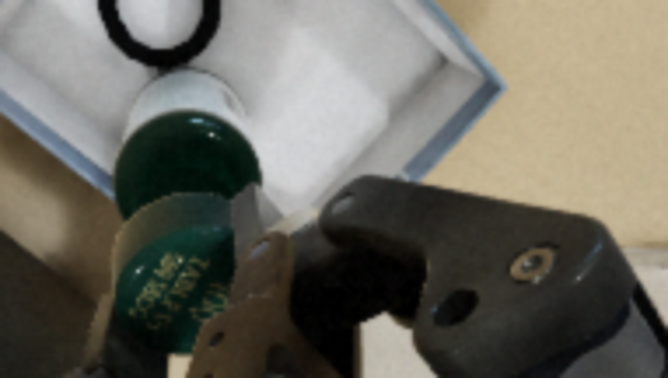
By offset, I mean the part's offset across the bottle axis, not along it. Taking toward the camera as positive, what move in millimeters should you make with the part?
-1.9 mm
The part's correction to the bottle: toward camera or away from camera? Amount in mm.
Away from camera, 1.9 mm.
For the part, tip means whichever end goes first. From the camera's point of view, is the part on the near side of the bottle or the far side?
The near side.
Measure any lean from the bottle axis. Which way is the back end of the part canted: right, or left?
It's canted right.
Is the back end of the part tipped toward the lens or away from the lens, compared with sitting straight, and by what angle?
Away from the lens, 11°
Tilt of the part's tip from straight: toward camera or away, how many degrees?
Toward, 11°
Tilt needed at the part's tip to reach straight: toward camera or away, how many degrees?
Away, 11°
